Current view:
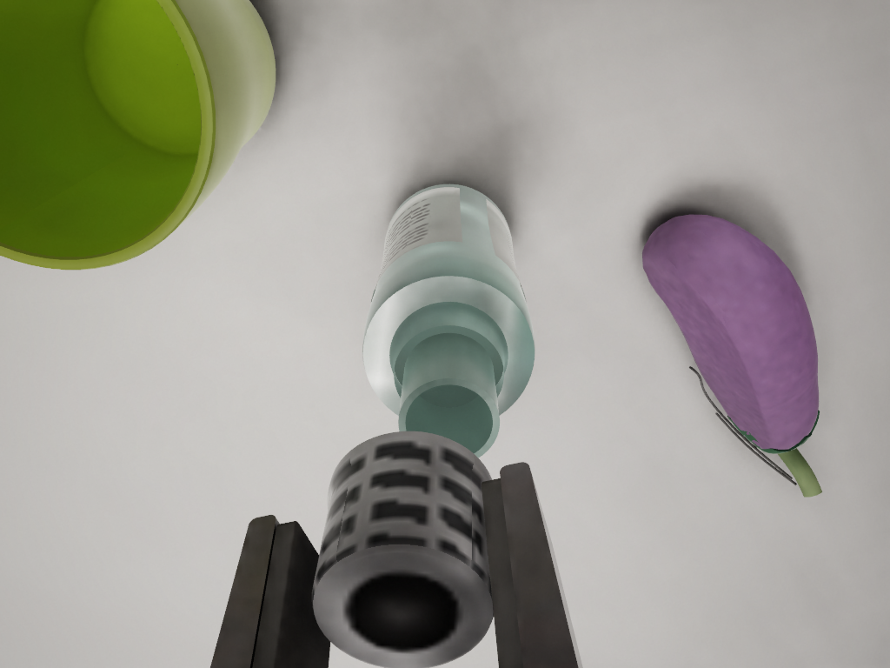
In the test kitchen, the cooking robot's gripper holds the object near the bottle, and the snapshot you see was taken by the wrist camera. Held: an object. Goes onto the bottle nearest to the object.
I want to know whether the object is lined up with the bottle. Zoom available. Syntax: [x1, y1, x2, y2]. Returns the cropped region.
[200, 268, 600, 668]
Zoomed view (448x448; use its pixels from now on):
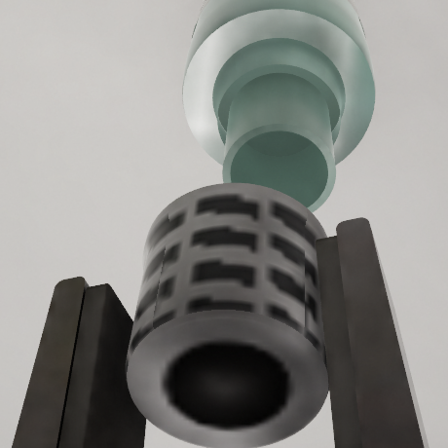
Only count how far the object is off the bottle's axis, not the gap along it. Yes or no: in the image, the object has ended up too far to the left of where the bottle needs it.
Yes
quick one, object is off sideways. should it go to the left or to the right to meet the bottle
to the right
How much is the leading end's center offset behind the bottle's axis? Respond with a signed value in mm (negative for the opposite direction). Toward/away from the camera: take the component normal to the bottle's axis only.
-1.0
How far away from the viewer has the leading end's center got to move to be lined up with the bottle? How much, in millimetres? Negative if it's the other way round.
1.0
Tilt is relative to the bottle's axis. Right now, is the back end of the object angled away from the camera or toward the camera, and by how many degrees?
Away from the camera, 5 degrees
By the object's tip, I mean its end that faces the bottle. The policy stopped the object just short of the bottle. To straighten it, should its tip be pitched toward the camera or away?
Its tip should be pitched away from the camera.
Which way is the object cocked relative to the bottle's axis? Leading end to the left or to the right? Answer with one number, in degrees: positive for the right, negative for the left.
1
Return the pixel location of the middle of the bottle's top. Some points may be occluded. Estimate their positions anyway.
(279, 174)
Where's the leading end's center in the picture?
(237, 258)
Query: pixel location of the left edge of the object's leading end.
(144, 254)
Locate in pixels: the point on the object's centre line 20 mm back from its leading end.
(229, 366)
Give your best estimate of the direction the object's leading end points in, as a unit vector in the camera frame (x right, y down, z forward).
[0.02, -0.49, 0.87]
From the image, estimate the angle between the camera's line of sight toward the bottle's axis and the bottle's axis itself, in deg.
31°
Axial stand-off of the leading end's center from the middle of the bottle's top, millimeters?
25.7 mm
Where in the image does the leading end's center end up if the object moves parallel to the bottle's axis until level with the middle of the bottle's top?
(244, 168)
